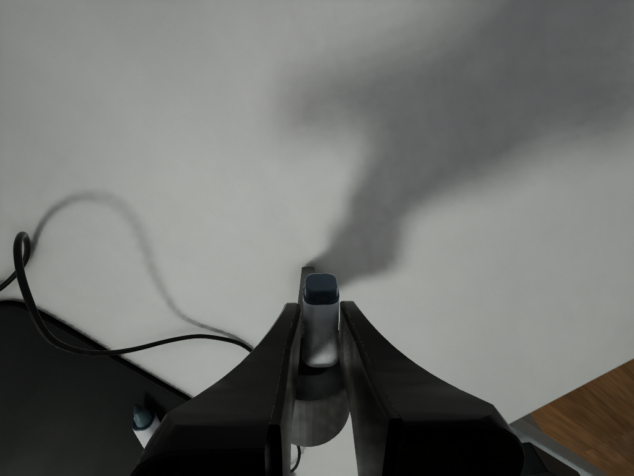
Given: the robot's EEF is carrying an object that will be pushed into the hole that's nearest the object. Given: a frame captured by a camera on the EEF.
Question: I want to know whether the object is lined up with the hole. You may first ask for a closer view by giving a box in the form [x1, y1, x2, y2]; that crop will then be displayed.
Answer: [250, 240, 420, 410]
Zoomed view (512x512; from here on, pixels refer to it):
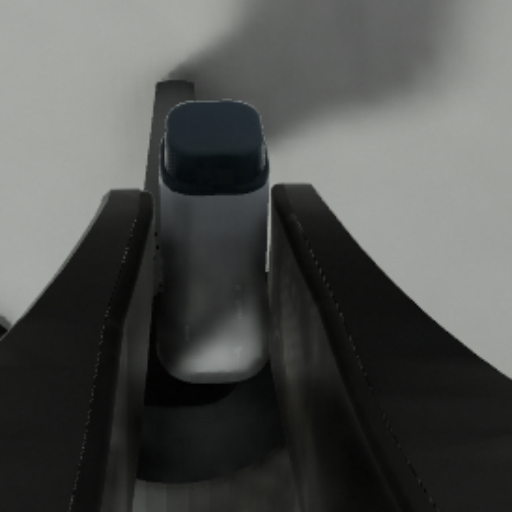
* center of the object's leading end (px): [212, 336]
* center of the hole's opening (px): [176, 346]
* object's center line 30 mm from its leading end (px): [214, 164]
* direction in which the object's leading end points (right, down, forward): [0.00, 0.89, 0.45]
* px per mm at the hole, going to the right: 7.1
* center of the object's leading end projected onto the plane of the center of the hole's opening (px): [212, 346]
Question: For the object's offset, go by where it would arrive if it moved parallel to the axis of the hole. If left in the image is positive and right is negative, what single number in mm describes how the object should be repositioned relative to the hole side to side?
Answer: +5.0 mm
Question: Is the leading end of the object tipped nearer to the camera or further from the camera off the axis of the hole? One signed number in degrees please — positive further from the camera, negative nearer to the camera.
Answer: -2
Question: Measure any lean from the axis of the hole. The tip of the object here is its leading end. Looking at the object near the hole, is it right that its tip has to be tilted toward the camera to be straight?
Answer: No
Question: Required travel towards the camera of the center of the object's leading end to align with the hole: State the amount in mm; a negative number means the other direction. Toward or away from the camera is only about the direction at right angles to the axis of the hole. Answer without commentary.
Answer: +0.1
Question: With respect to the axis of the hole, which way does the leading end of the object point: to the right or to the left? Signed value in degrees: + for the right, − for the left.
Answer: +1
